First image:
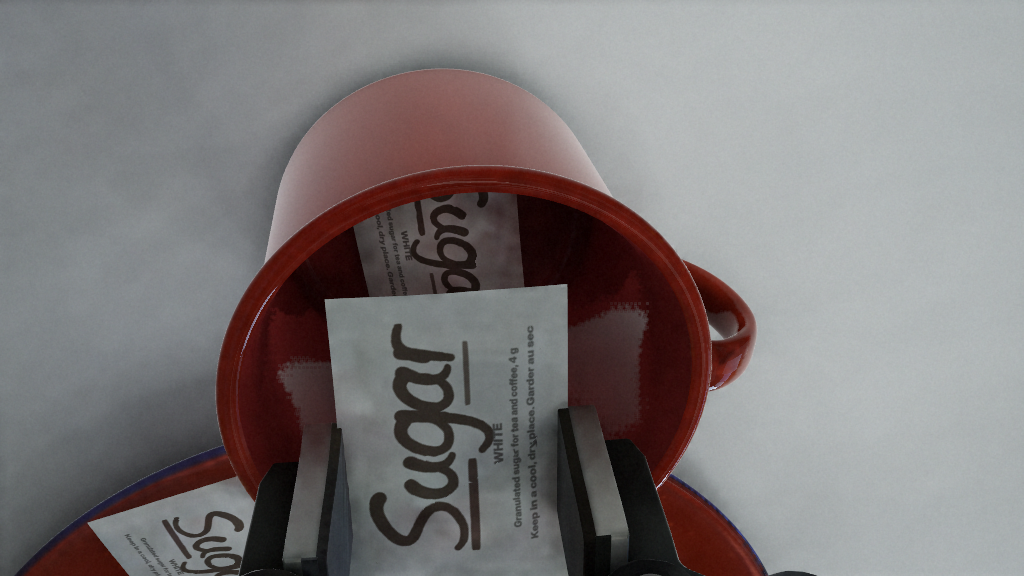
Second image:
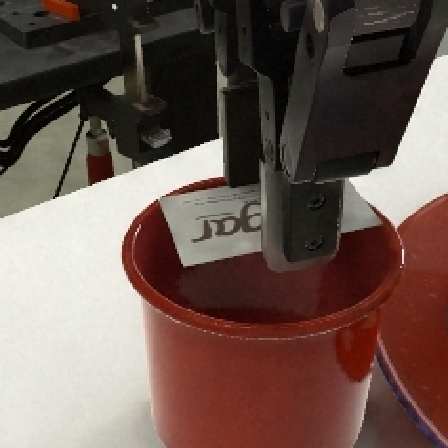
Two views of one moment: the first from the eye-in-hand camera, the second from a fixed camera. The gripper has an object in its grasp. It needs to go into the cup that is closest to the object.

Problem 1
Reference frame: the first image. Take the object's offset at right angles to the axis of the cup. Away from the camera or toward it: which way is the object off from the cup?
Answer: toward
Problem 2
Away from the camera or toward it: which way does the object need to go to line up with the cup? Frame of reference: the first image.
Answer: away
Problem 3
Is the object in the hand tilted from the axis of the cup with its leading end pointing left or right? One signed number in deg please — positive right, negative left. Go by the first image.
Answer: -1
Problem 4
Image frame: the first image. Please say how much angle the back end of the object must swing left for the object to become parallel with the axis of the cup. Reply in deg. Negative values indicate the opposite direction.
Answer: +1
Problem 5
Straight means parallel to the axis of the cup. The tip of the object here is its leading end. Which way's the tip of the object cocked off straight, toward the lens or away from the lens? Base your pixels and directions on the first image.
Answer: Away
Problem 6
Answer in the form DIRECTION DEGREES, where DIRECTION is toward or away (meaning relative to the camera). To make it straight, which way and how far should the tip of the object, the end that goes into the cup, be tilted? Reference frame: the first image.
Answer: toward 4
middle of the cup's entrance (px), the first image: (473,404)
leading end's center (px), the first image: (458,436)
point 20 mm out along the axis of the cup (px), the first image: (488,475)
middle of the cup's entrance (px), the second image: (262,241)
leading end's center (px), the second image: (258,215)
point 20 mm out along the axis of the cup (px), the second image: (264,187)
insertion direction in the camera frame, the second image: [0.02, 0.79, 0.61]
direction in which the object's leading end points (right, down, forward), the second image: [0.09, 0.78, 0.62]
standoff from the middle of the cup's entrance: 1.26 cm
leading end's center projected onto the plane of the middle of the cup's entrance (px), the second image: (257,249)
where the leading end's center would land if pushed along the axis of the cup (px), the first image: (451,393)
